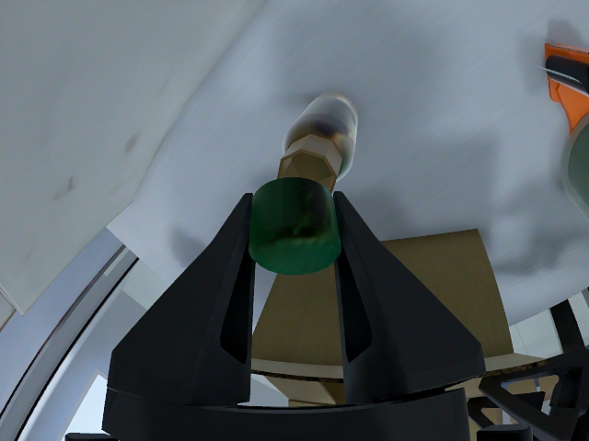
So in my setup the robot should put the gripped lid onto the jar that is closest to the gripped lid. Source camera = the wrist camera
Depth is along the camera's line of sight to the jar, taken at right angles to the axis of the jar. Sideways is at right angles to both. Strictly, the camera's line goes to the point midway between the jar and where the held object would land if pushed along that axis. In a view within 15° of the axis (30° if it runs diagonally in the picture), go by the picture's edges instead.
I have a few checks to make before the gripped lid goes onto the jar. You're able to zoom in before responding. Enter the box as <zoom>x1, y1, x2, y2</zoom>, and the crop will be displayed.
<zoom>250, 100, 440, 290</zoom>
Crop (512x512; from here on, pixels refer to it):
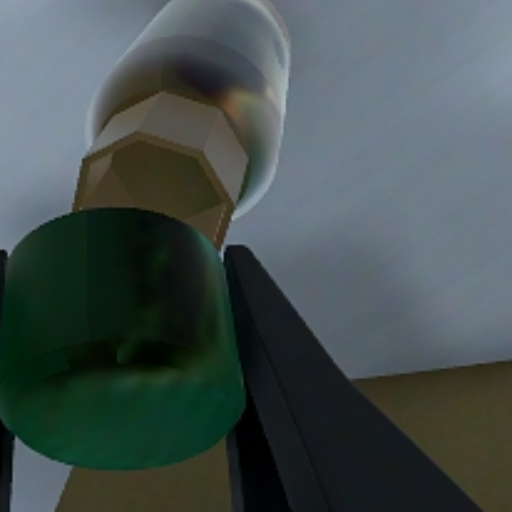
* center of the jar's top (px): (150, 210)
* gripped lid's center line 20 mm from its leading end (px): (118, 403)
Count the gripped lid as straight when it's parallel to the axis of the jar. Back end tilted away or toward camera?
away
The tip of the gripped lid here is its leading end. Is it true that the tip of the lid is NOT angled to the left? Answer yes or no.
no
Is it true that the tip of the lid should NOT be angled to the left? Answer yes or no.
yes
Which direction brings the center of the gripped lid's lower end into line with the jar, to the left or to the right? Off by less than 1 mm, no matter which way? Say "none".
none
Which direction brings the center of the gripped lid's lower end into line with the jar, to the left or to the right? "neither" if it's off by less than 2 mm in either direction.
neither
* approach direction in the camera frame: [0.25, -0.60, 0.76]
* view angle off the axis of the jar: 31°
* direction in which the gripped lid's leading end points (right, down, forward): [-0.02, -0.80, 0.60]
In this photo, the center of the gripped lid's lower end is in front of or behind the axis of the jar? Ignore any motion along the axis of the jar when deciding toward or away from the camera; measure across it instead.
behind
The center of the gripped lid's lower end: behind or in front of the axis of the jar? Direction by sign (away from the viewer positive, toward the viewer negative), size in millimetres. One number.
4.2
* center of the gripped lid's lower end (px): (115, 284)
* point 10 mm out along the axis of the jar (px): (136, 242)
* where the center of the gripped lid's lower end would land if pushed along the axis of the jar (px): (140, 229)
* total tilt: 22°
